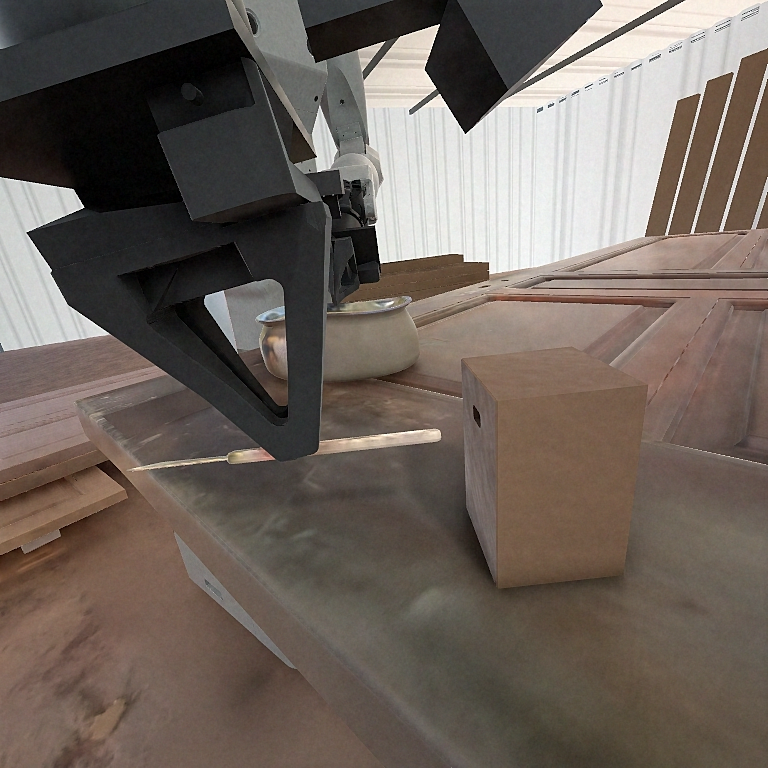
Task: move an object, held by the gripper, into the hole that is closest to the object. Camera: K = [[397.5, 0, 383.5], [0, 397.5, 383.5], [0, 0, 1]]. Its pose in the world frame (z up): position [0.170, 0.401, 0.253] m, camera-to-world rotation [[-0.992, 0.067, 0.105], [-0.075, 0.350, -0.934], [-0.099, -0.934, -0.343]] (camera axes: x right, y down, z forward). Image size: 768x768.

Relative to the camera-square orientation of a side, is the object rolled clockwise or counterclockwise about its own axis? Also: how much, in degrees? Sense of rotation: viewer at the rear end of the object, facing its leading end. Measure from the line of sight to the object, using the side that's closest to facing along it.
7 deg clockwise
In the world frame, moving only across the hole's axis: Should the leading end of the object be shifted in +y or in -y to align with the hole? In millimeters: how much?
0 mm
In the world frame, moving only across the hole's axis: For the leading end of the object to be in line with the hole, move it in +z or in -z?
+z
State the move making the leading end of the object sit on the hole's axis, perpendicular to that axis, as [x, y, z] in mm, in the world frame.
[0.0, -0.2, 5.5]
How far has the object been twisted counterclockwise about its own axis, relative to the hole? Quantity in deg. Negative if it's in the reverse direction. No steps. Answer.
+21
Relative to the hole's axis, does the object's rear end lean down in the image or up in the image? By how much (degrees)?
0 deg
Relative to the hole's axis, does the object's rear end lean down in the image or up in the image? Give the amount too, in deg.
0 deg
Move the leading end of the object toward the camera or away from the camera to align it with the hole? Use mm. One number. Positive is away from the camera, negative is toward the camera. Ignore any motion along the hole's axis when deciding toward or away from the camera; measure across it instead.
-2
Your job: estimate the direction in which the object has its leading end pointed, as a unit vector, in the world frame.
[-0.99, -0.12, 0.00]
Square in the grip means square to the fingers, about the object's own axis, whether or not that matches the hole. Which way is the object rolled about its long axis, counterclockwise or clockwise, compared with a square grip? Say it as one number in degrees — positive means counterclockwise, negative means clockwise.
+22
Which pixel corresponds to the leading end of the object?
(440, 434)
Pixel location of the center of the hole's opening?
(476, 416)
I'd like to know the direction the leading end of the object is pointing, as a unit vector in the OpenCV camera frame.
[0.99, -0.11, 0.00]
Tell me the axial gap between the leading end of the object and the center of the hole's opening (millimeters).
13
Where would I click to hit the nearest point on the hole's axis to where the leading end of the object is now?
(439, 420)
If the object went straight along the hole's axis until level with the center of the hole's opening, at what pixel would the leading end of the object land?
(477, 430)
